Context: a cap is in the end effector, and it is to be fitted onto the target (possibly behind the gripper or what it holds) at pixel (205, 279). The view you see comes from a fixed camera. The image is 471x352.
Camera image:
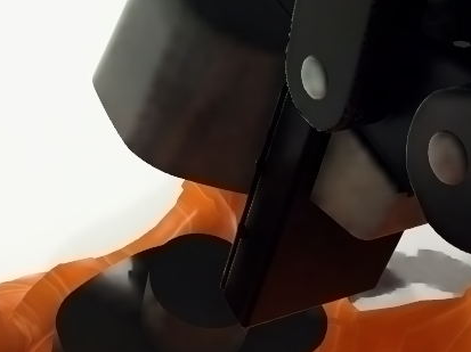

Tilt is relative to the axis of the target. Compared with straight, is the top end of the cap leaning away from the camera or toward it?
Away

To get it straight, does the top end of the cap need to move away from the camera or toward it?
Toward

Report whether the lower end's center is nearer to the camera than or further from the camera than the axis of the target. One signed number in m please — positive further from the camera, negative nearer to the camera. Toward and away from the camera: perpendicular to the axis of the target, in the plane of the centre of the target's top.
0.0024

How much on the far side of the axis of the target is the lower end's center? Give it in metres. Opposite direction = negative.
0.0024

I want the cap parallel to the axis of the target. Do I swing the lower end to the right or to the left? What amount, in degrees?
Right, 12.1°

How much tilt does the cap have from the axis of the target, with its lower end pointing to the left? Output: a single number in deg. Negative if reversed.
12.1
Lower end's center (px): (251, 119)
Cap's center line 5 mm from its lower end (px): (268, 91)
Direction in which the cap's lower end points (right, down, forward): [-0.36, 0.71, 0.60]

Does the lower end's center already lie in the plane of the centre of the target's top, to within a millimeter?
No
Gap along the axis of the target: 0.0340 m
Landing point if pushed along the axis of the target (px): (208, 267)
